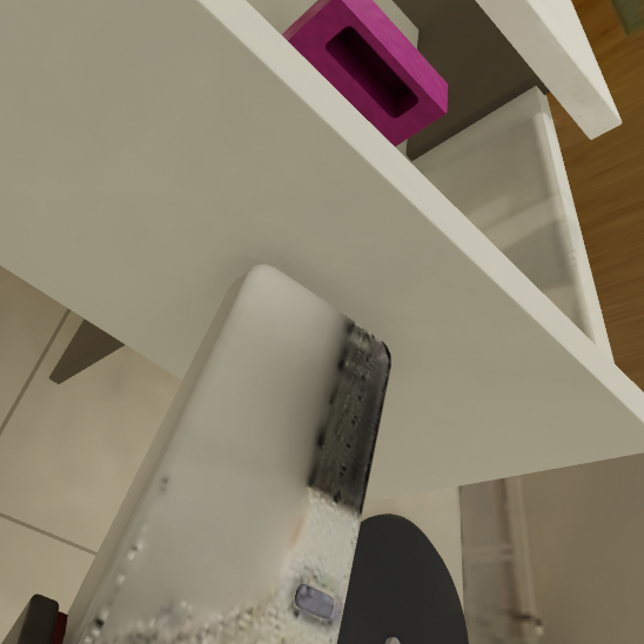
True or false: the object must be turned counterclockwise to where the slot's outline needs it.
False
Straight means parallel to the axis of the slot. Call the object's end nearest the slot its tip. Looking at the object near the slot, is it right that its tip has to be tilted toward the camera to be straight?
No
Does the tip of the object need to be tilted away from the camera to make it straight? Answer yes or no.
yes
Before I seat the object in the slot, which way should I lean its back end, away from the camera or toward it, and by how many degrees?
Toward the camera, by 5 degrees.
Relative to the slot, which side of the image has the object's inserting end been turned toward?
Right
